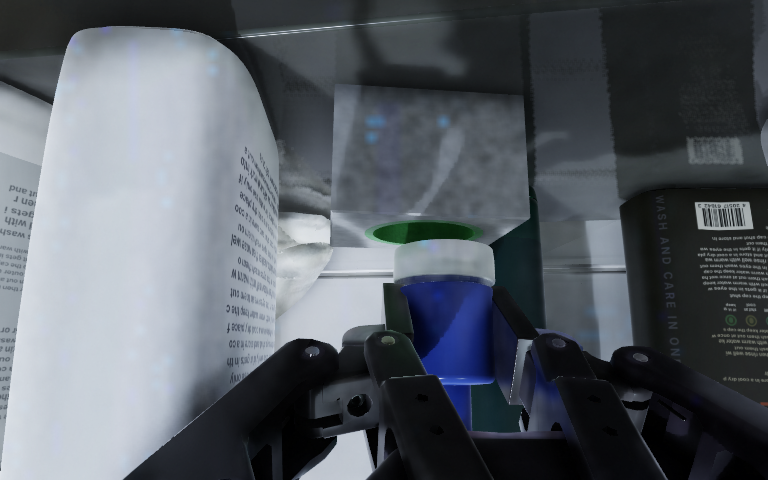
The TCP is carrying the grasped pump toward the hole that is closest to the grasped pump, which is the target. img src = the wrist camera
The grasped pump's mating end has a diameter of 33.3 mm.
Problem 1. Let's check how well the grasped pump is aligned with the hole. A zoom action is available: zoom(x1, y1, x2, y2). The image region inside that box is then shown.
zoom(310, 190, 560, 440)
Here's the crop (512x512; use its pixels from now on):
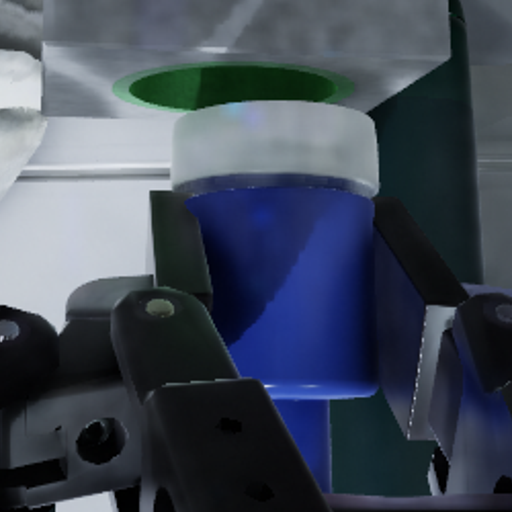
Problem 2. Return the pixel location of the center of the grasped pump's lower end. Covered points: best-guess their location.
(272, 127)
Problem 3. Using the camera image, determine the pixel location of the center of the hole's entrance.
(232, 91)
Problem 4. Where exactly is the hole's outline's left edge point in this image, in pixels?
(129, 92)
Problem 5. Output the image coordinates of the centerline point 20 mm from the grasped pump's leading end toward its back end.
(275, 250)
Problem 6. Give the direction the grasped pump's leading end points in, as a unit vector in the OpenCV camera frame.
[0.01, -0.96, 0.28]
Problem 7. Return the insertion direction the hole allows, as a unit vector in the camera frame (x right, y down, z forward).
[0.01, -0.98, 0.21]
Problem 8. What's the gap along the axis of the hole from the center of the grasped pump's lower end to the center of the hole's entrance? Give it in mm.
6.5 mm
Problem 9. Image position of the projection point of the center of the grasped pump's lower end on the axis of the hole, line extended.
(232, 129)
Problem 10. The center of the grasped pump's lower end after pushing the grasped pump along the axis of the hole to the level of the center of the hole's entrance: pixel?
(271, 89)
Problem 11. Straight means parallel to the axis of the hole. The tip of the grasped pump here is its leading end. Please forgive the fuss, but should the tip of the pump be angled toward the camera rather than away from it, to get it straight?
Yes
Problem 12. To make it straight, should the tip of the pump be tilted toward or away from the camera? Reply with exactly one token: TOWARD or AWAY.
TOWARD
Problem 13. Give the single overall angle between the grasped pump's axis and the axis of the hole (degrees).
3.9
